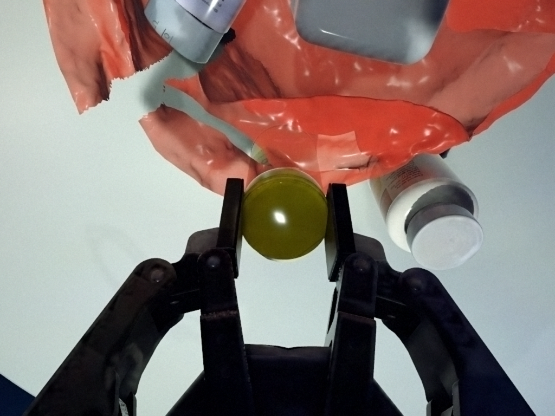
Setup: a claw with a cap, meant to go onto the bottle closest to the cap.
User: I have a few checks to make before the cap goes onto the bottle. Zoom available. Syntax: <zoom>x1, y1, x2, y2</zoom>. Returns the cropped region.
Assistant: <zoom>190, 50, 420, 280</zoom>
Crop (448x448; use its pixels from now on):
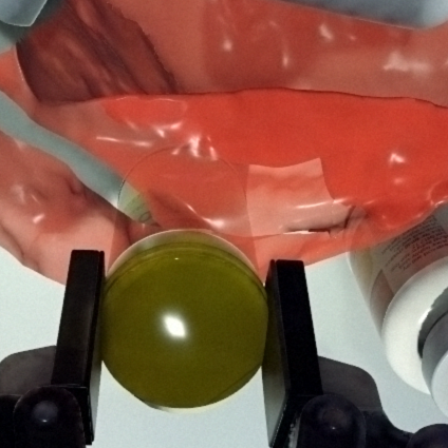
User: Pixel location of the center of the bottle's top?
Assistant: (184, 363)
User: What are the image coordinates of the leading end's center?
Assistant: (182, 307)
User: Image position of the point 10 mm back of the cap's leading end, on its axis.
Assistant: (183, 326)
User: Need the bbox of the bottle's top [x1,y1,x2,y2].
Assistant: [117, 307, 250, 414]
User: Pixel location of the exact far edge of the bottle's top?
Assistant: (184, 414)
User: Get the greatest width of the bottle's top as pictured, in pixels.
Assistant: 133
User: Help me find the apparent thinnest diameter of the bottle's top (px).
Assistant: 106
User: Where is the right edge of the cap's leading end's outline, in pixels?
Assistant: (264, 305)
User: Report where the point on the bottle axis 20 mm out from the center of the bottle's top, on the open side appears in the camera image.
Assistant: (184, 412)
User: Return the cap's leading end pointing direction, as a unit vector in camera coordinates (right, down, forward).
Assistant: [-0.01, -0.42, 0.91]
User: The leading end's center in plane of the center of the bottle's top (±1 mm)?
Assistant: No
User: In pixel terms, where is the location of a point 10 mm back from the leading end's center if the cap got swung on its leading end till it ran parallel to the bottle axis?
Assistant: (182, 331)
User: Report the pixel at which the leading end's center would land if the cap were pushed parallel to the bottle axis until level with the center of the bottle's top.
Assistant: (181, 287)
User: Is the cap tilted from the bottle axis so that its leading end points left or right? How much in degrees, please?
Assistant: 1° left
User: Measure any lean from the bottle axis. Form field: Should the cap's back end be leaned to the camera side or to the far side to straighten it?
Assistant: The back end should be leaned 8° to the far side.
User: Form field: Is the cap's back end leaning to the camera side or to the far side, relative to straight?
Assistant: The back end leans 8° to the camera side.
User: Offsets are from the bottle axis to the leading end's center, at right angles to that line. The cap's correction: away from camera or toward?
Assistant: Away from the camera.
